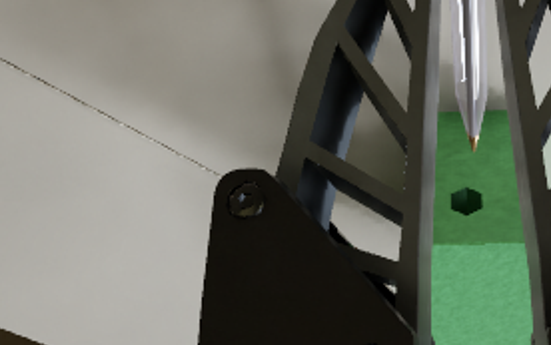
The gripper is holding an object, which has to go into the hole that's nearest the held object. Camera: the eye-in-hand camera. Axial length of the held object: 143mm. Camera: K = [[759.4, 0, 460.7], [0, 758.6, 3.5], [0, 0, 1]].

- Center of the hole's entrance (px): [466, 201]
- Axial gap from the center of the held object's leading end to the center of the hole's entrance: 15.7 mm
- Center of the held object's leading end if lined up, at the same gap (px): [464, 157]
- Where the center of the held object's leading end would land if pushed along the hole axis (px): [475, 194]
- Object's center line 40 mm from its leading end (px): [468, 15]
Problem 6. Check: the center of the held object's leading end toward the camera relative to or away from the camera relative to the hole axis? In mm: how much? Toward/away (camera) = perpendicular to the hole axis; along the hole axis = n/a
Away, 1.7 mm
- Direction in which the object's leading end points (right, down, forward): [0.04, 0.78, 0.62]
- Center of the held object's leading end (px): [473, 150]
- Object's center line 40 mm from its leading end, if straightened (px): [468, 13]
